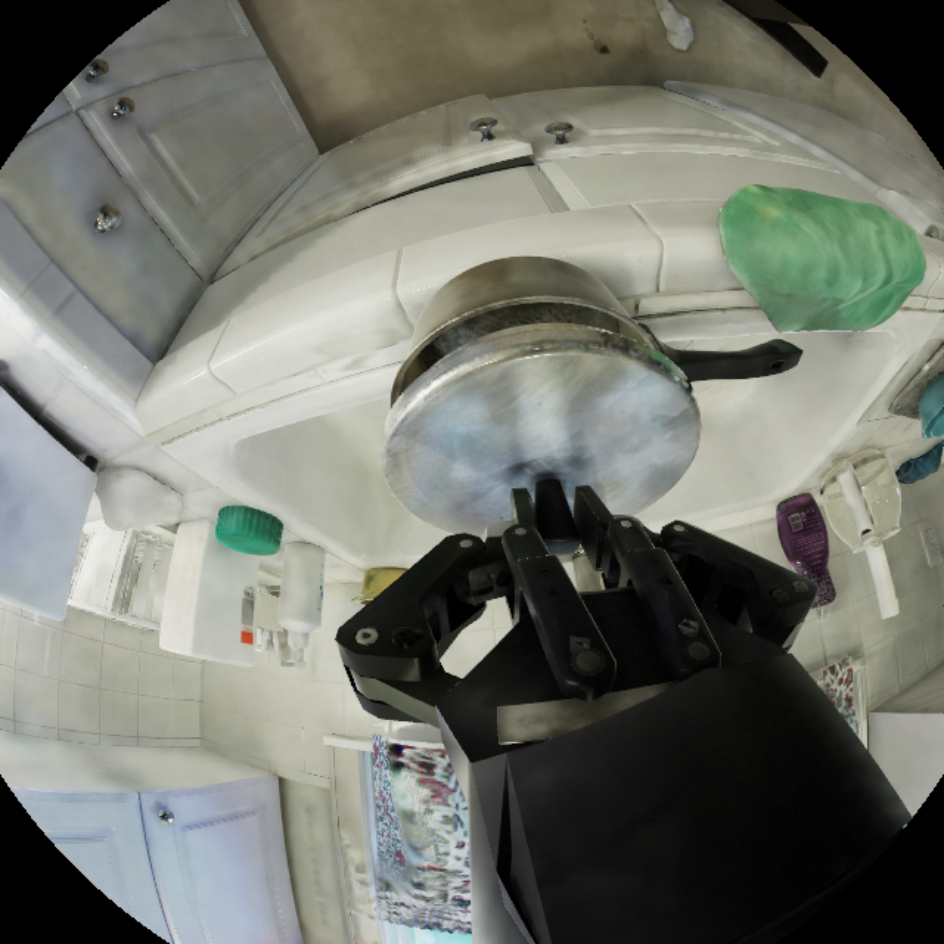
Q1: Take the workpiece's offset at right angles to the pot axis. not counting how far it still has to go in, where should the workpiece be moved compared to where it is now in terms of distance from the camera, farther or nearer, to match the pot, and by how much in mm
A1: farther, 12.3 mm
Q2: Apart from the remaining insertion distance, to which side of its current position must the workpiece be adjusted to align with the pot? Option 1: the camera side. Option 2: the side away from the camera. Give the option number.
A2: 2
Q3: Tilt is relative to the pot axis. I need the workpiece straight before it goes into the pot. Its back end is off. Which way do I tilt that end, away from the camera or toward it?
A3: Away from the camera.
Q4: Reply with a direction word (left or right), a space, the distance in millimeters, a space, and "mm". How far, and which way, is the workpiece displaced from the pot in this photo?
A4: right 1.9 mm
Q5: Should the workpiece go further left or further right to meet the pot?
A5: left
